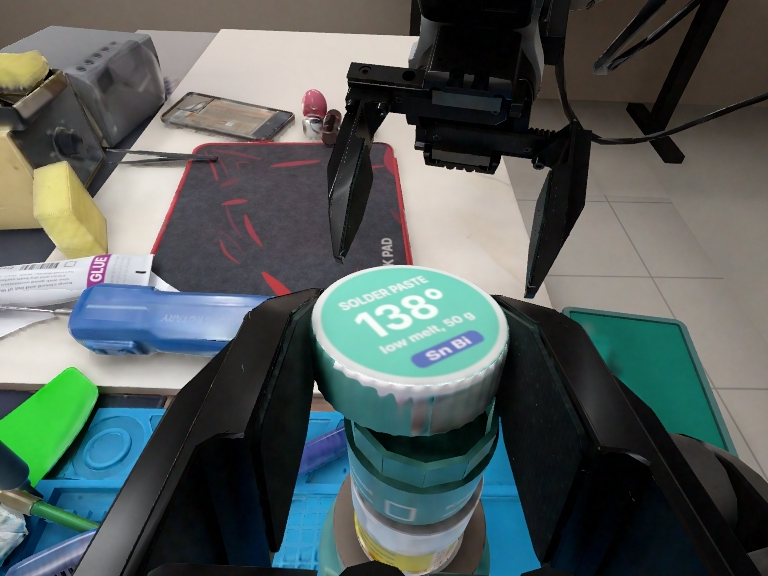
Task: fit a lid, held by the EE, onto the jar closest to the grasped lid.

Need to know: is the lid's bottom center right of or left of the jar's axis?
Left
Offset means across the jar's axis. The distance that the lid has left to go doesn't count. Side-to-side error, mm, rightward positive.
-4.8 mm
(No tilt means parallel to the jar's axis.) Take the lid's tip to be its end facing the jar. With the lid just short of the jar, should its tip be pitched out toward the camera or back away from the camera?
Back away from the camera
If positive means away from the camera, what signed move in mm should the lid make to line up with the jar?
-2.8 mm
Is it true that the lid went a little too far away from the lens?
Yes
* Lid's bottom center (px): (405, 361)
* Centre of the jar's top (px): (424, 393)
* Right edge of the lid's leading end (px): (499, 374)
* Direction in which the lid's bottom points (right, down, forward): [-0.04, 0.83, 0.56]
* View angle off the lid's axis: 47°
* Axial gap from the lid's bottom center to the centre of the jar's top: 6.6 mm
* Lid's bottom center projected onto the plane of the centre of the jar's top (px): (404, 379)
